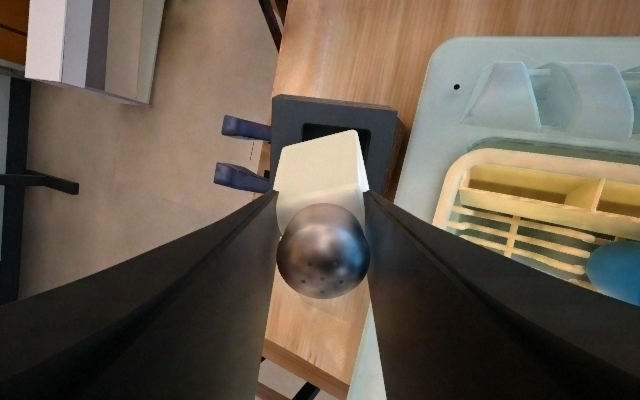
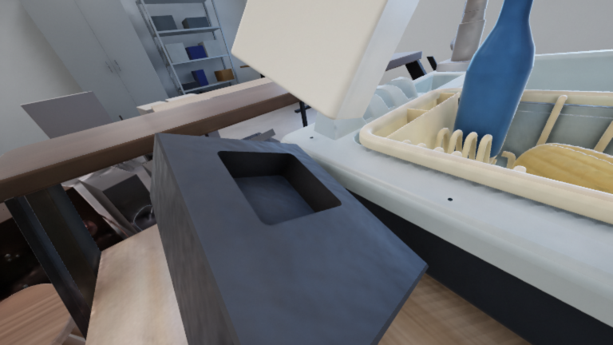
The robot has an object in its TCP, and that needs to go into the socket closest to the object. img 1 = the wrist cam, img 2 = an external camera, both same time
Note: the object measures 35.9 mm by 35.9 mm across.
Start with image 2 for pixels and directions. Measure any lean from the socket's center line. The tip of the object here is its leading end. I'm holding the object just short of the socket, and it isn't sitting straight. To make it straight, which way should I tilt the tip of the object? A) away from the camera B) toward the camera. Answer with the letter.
B
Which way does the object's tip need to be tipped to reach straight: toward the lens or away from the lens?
Toward the lens, by 2°.
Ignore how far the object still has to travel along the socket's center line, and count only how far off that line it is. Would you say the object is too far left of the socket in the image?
Yes
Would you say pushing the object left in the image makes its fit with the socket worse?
Yes
